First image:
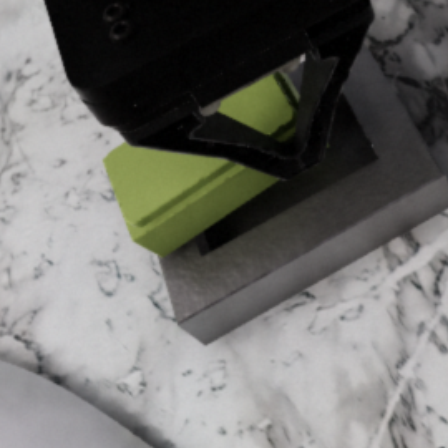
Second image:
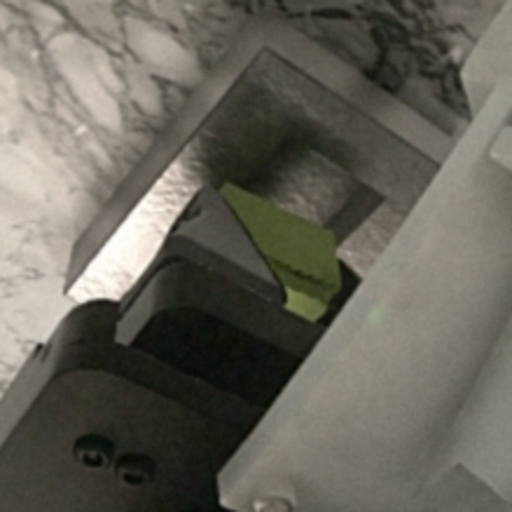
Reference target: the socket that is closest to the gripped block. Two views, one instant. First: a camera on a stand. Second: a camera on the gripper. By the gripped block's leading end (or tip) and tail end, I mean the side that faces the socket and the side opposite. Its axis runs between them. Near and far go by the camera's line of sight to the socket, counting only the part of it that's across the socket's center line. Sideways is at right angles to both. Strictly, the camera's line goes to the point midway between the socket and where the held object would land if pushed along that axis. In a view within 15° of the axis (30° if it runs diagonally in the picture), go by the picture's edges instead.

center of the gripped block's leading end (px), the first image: (227, 163)
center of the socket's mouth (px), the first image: (273, 167)
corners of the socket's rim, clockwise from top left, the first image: (174, 175), (339, 85), (379, 158), (201, 257)
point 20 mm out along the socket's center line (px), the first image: (253, 138)
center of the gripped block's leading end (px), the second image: (212, 283)
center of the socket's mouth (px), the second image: (259, 249)
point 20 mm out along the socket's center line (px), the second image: (262, 302)
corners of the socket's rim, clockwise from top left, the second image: (285, 132), (388, 198), (238, 345), (141, 295)
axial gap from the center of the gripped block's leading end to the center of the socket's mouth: 5.9 mm
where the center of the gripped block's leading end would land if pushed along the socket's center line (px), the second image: (212, 268)
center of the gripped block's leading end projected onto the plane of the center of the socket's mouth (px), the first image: (234, 171)

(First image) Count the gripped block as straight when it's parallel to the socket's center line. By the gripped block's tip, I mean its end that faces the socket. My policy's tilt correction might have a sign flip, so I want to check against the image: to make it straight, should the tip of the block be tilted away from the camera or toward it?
The tip should be tilted toward the camera.

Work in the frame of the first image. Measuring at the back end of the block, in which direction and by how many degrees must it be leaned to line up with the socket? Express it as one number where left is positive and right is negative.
-5°

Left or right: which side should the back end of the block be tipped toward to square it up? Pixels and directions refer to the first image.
Right

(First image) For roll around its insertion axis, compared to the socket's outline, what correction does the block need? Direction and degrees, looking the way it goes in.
Clockwise 3°

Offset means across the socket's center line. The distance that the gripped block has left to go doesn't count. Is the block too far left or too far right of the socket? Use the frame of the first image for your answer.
left

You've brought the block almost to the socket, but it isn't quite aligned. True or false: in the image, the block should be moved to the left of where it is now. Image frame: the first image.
False

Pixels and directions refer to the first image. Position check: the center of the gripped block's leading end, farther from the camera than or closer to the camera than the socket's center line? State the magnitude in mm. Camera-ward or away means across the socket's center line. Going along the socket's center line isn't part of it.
farther, 8.6 mm

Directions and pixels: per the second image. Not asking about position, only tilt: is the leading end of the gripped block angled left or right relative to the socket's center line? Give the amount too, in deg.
left, 1°

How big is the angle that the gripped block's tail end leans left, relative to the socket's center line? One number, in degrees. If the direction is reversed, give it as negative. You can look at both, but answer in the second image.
-1
